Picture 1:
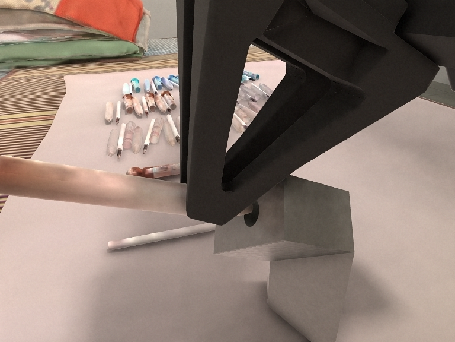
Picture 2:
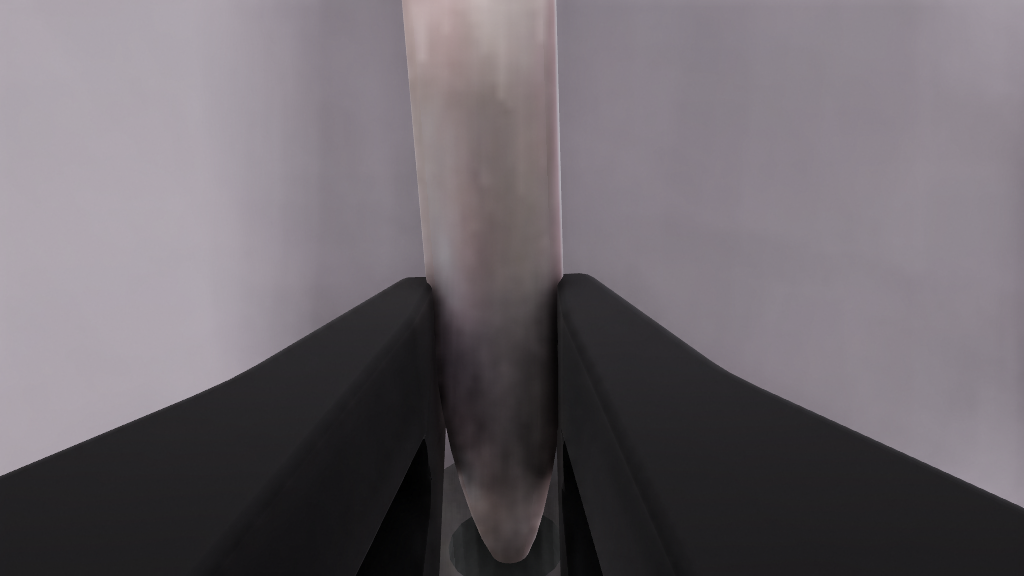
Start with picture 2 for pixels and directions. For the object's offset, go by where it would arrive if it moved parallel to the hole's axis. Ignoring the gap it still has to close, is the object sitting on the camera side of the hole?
Yes
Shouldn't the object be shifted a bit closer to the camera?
No
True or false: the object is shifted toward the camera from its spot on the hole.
True
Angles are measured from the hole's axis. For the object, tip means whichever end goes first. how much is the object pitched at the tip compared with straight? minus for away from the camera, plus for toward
+4°
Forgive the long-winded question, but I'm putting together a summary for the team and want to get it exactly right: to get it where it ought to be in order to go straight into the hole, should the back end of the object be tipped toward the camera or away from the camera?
Toward
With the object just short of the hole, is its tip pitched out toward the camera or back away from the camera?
Out toward the camera
